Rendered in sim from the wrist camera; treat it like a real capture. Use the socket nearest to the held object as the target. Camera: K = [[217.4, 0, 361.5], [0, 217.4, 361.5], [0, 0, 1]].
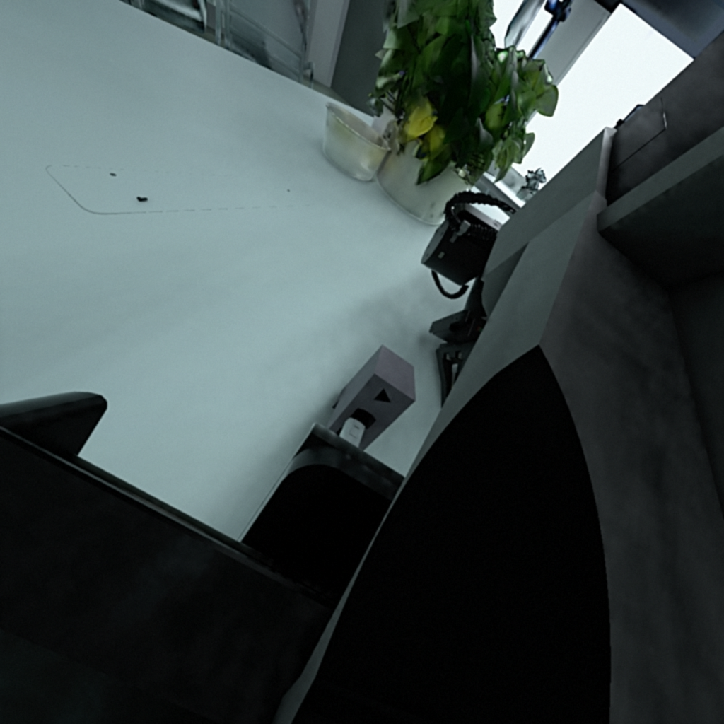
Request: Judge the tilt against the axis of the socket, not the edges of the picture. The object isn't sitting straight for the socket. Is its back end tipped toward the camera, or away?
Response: Away
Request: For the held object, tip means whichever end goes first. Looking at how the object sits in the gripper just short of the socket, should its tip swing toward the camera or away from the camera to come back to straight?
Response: Its tip should swing 12.3° away from the camera.
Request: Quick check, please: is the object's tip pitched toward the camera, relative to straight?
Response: Yes
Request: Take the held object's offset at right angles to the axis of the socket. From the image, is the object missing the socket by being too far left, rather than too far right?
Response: Yes
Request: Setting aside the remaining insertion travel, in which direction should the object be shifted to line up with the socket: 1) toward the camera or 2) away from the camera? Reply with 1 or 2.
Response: 1
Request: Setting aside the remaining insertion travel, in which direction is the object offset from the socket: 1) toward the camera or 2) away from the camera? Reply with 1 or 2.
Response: 2
